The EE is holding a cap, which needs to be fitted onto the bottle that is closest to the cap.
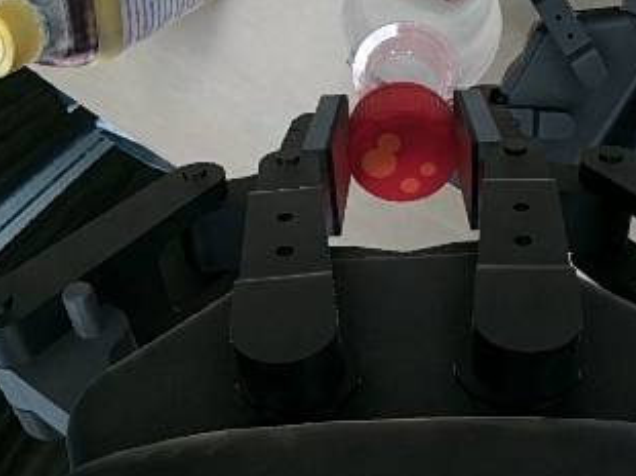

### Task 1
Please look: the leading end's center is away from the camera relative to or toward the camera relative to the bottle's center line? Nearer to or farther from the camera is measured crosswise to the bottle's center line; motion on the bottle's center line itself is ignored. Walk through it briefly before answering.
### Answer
Leading end at (401, 129), bottle at (401, 93)
Gap along the axis ≈ 3.2 mm
Pushed straight on, it lands at (402, 124)
Its miss has a component of 30.2 px away from the camera
Scale that way ≈ 3.28 px/mm
Offset = 30.2 / 3.28 = 9.2 mm
So: Away
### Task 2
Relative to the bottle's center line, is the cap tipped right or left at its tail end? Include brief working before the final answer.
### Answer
Leading end at (401, 129)
10 mm back along its center line: (402, 148)
If it were straight, that would be at (398, 145)
The difference has a component of 4.8 px right
At about 3.82 px/mm, that's 4.8 / 3.82 = 1.3 mm
Its tail end leans asin(1.3 / 10) = 7° that way, so its leading end points left
So: Right
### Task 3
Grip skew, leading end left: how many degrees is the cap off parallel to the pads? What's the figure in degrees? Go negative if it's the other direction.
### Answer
1
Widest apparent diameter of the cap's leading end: 106 px
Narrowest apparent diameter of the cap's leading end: 91 px
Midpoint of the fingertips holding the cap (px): (402, 135)
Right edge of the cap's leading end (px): (453, 136)
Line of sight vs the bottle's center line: 22°
